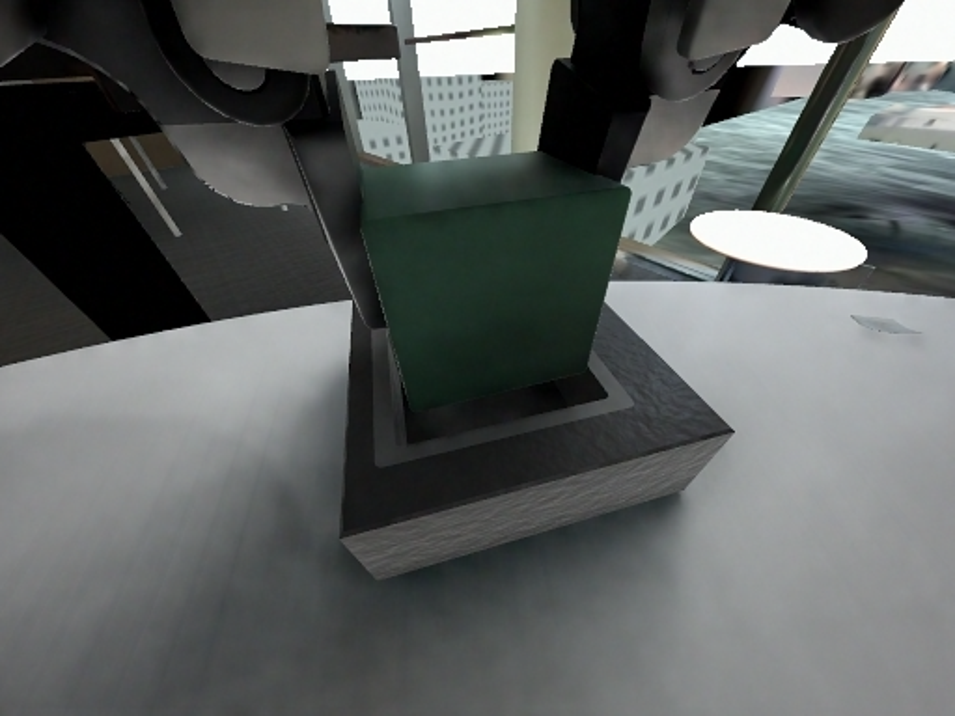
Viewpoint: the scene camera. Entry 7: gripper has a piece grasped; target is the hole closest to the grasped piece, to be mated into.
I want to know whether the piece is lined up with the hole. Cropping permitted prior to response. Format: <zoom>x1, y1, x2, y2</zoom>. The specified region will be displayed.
<zoom>250, 110, 710, 570</zoom>
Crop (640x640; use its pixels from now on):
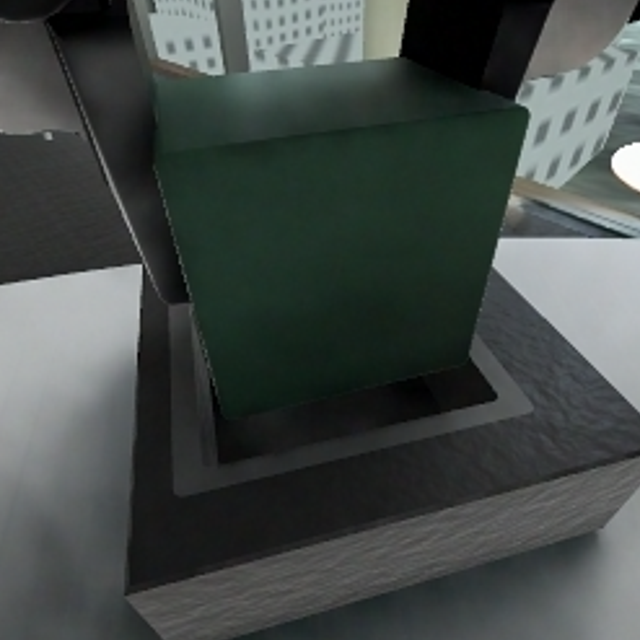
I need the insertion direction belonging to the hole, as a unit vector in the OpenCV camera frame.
[0.03, 0.73, 0.68]
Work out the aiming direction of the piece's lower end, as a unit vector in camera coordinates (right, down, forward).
[0.04, 0.75, 0.67]
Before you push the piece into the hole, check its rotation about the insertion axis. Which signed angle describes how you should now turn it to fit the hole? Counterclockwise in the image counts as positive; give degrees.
-1.5°
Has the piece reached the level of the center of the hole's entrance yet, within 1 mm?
yes
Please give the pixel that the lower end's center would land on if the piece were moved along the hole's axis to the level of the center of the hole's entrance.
[322, 333]
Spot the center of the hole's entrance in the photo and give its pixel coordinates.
[325, 344]
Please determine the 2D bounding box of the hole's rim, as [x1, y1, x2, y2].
[189, 265, 501, 469]
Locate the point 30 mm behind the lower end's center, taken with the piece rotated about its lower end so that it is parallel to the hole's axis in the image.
[317, 145]
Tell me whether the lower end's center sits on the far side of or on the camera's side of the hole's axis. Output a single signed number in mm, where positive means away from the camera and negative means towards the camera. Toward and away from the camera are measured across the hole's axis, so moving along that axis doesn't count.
2.9
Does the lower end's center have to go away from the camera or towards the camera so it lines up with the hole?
towards
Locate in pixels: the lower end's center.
[322, 329]
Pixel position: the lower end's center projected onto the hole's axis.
[324, 340]
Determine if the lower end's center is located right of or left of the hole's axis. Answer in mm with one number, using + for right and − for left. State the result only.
-0.3
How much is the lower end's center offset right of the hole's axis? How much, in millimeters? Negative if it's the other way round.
-0.3
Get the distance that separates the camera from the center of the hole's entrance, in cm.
7.4 cm
